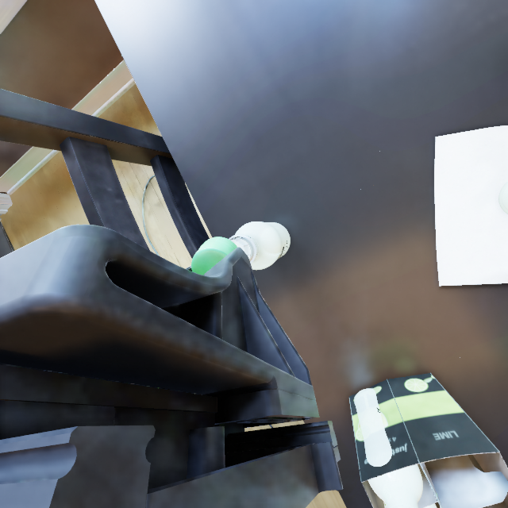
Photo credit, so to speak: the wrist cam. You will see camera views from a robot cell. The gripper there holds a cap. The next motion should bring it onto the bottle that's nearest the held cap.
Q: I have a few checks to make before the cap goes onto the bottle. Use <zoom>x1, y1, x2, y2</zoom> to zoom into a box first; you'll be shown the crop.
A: <zoom>180, 230, 280, 330</zoom>
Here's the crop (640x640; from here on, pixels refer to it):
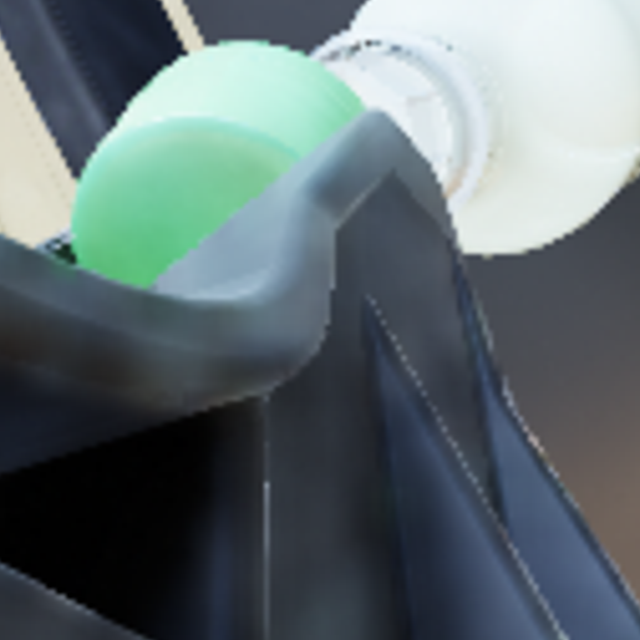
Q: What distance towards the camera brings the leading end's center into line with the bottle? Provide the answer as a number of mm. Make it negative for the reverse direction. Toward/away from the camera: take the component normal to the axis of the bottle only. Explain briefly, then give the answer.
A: Leading end at [258, 169], bottle at [332, 149]
Gap along the axis ≈ 25.2 mm
Pushed straight on, it lands at [349, 141]
Its miss has a component of 18.8 px towards the camera
Scale that way ≈ 8.44 px/mm
Offset = 18.8 / 8.44 = 2.2 mm
Final answer: -2.2
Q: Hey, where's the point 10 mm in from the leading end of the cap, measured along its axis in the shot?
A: [229, 215]
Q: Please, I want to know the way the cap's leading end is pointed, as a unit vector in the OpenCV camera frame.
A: [0.13, -0.40, 0.91]
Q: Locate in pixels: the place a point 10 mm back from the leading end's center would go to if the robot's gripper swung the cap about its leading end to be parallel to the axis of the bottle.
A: [213, 184]
